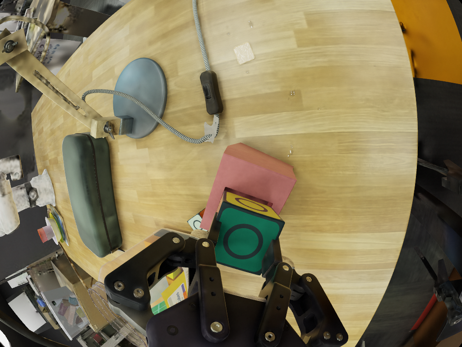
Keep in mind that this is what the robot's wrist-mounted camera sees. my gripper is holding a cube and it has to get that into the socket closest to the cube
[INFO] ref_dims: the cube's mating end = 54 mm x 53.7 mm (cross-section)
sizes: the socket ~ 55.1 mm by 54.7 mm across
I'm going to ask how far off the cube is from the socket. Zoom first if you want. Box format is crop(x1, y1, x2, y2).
crop(180, 150, 330, 300)
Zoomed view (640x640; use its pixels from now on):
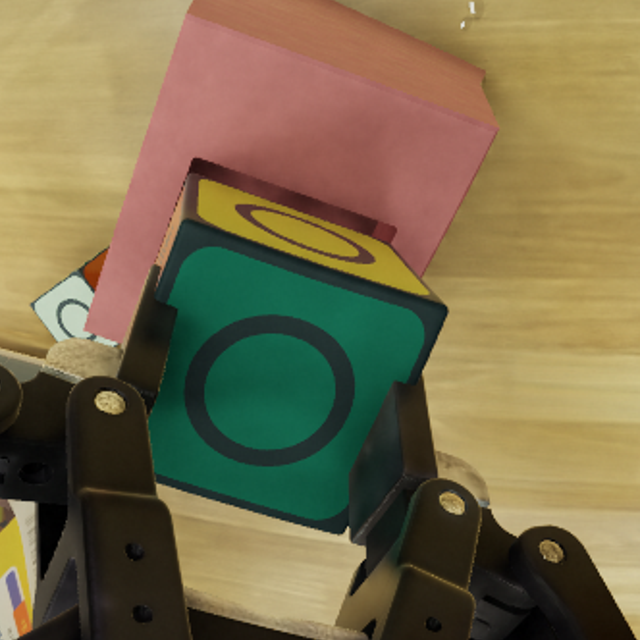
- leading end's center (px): (254,305)
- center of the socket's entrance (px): (260,277)
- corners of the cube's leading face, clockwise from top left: (189,170), (392,242), (314,427), (117,363)
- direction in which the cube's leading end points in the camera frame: [-0.01, -0.06, 1.00]
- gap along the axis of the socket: 12.9 mm
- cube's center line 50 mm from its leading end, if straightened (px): (232,447)
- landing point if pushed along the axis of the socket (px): (258,277)

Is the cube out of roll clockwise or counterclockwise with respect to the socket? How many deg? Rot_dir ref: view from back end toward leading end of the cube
clockwise, 1 degree

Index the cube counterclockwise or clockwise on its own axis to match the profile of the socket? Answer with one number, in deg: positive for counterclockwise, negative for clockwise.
1

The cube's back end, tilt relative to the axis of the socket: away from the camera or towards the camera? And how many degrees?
towards, 19 degrees

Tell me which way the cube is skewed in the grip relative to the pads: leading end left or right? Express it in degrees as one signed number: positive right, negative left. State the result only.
0

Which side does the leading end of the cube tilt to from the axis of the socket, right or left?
left

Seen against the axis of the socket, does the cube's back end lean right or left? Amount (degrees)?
right, 6 degrees
